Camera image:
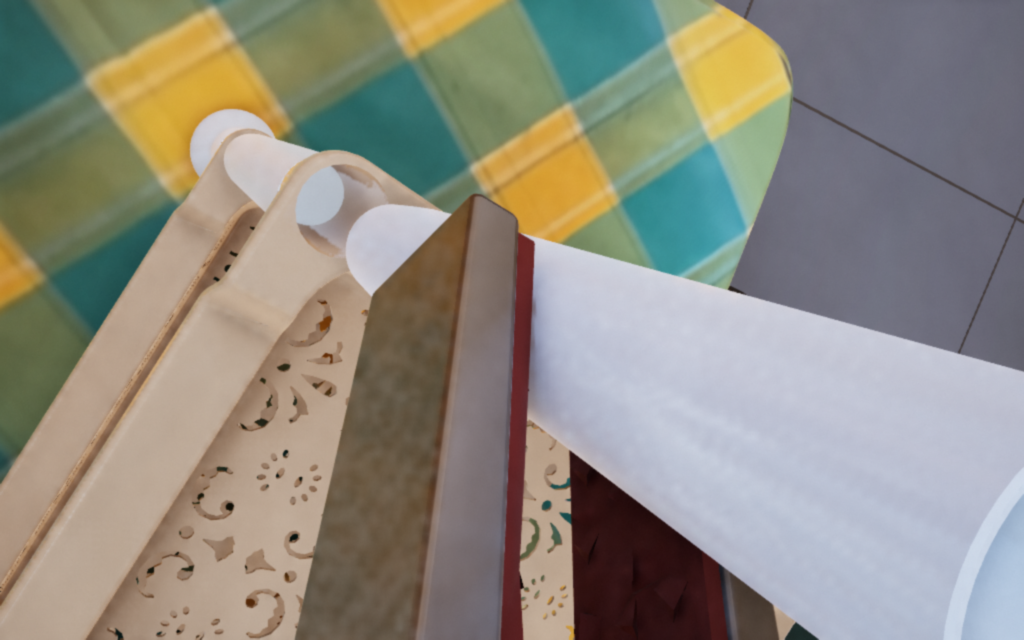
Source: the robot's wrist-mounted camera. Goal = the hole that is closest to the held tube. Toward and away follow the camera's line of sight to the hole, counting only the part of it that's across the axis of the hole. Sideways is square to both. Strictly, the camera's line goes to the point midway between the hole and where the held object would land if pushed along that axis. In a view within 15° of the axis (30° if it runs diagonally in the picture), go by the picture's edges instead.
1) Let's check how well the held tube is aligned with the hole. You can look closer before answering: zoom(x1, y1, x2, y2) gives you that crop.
zoom(240, 120, 510, 390)
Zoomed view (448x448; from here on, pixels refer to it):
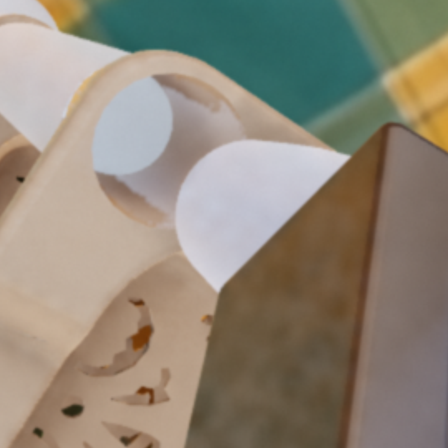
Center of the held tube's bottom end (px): (249, 215)
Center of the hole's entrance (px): (170, 152)
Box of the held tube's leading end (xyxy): [174, 139, 322, 290]
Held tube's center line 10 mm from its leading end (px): (277, 229)
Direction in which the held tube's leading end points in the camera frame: [-0.39, -0.20, 0.90]
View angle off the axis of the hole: 14°
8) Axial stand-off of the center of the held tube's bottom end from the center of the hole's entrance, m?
Hard to tell from nearly end-on: probably 0.0020 to 0.0190 m. A look from the side would help.
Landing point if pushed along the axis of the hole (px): (219, 197)
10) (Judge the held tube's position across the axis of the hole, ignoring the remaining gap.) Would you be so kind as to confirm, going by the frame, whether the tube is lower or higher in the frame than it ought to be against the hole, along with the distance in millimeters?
Lower, 1.5 mm
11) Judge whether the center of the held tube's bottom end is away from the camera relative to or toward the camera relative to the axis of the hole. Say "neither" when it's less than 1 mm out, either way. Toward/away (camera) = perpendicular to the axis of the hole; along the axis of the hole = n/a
Away
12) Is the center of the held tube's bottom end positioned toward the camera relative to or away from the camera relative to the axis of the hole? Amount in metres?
0.0070 m away
